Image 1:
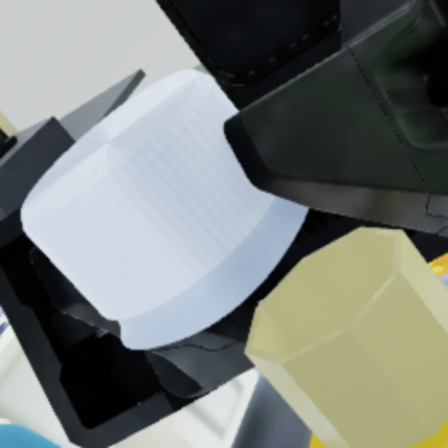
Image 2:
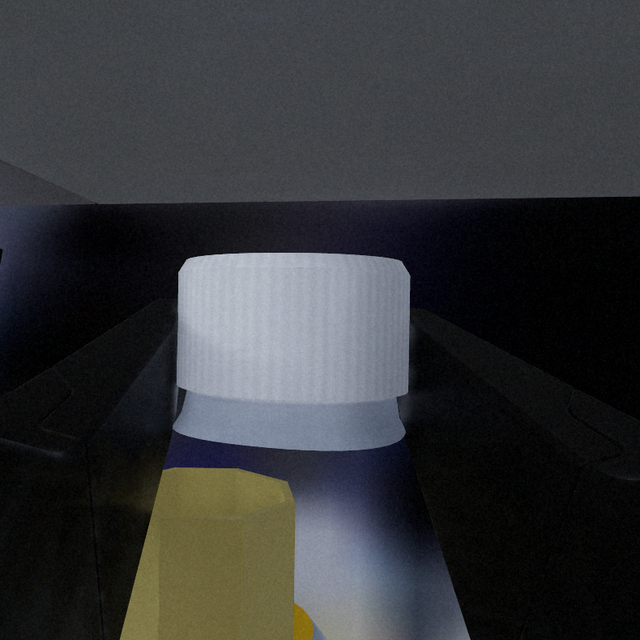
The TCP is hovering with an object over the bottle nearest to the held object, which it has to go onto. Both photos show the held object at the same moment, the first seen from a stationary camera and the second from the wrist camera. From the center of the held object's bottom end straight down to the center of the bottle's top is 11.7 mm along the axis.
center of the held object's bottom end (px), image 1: [214, 264]
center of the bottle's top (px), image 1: [322, 292]
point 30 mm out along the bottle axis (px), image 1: [206, 147]
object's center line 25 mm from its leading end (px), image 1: [114, 148]
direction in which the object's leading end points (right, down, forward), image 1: [0.59, 0.73, 0.34]
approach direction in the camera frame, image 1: [0.58, 0.74, 0.33]
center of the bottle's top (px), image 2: [204, 489]
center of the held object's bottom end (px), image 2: [289, 425]
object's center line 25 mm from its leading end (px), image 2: [292, 271]
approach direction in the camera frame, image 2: [-0.01, 1.00, 0.01]
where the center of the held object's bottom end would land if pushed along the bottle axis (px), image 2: [288, 497]
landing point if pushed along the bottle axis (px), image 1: [257, 315]
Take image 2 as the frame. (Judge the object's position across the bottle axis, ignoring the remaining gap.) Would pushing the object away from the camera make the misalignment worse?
No
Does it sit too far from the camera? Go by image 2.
No.
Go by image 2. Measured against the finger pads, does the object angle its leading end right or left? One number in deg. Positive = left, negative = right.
-1.1
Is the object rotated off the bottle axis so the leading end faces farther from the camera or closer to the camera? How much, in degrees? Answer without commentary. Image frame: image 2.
closer, 0.7°
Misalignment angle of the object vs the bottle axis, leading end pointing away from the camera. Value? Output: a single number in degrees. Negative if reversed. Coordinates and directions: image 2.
-0.7
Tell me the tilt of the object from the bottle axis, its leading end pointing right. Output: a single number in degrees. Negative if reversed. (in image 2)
-0.3
